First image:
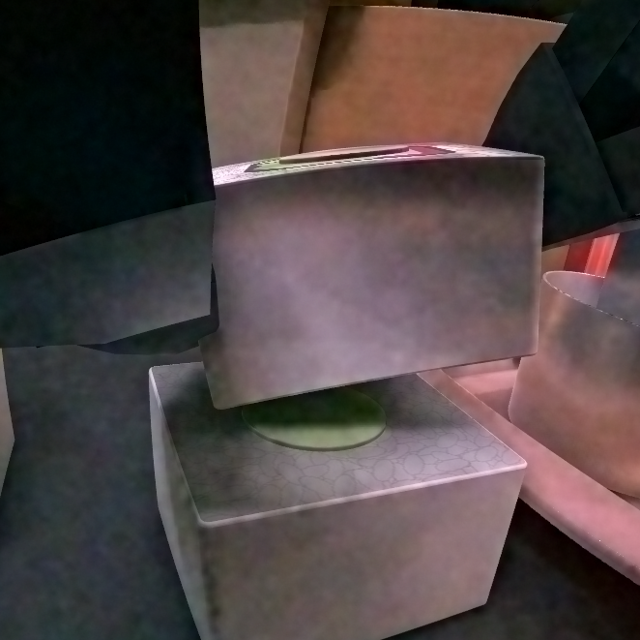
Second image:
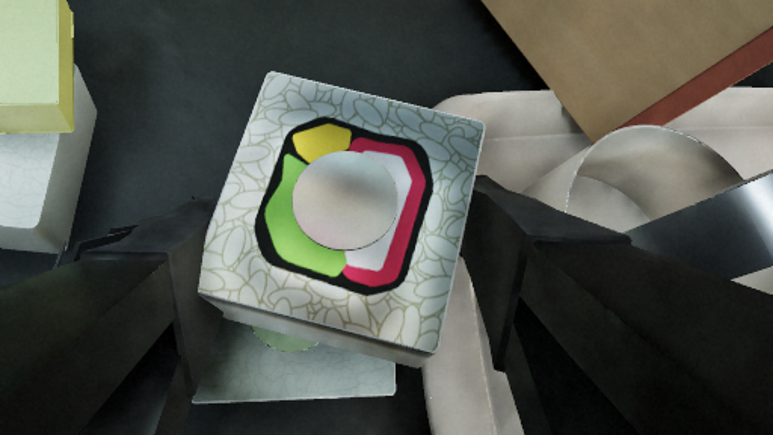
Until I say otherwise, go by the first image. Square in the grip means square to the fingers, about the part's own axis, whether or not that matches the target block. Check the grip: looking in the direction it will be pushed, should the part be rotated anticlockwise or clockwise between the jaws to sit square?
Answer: It should be rotated anticlockwise between the jaws.
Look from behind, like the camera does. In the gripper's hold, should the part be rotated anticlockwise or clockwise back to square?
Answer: It should be rotated anticlockwise by 16.1 degrees.
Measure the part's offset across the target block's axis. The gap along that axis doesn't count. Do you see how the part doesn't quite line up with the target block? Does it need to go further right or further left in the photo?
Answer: It needs to go further left.
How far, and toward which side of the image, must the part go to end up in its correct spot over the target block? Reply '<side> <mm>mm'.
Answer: left 3.6mm
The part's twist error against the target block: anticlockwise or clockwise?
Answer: The twist error is clockwise.
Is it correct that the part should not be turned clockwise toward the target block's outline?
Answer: Yes
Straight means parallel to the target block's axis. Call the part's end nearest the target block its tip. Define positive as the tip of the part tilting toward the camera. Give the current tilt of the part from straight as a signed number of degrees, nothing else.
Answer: -2.9
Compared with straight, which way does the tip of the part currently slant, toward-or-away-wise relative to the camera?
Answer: Away from the camera
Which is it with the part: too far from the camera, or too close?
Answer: Too far from the camera, 12.0 mm.
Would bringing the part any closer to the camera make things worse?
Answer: No
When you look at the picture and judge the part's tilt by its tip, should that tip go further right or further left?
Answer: The tip should go further left.
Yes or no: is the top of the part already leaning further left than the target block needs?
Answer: yes
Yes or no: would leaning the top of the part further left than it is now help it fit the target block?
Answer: no
